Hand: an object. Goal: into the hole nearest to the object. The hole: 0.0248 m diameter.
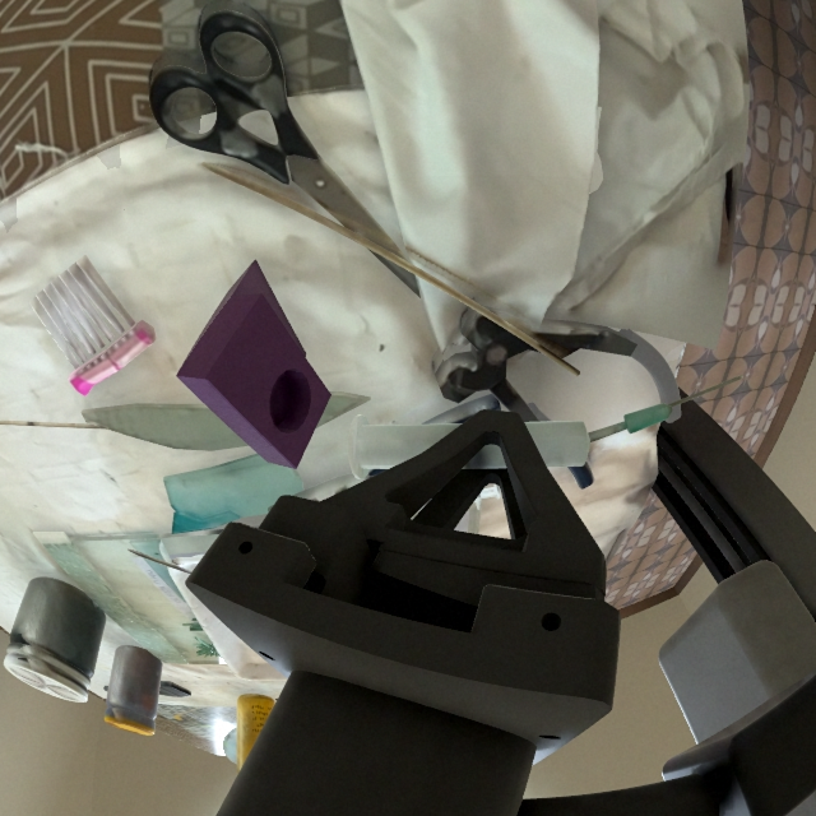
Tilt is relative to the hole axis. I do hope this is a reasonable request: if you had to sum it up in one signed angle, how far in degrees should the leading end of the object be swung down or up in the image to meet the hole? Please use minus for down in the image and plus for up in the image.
+9.4°
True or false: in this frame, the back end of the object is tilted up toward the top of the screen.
True
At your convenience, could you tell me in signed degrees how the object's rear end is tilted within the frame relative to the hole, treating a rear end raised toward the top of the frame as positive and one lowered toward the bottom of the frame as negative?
+9.4°
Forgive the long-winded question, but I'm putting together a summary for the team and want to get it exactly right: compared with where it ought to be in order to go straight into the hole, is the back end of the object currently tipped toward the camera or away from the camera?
Away
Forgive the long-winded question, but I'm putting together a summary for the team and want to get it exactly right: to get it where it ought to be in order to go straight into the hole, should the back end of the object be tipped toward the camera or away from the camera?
Toward
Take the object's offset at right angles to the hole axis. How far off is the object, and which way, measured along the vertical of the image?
12.9 mm toward the bottom
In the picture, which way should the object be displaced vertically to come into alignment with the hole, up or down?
Up
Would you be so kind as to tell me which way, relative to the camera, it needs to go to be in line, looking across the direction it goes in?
Toward the camera
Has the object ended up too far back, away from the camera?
Yes
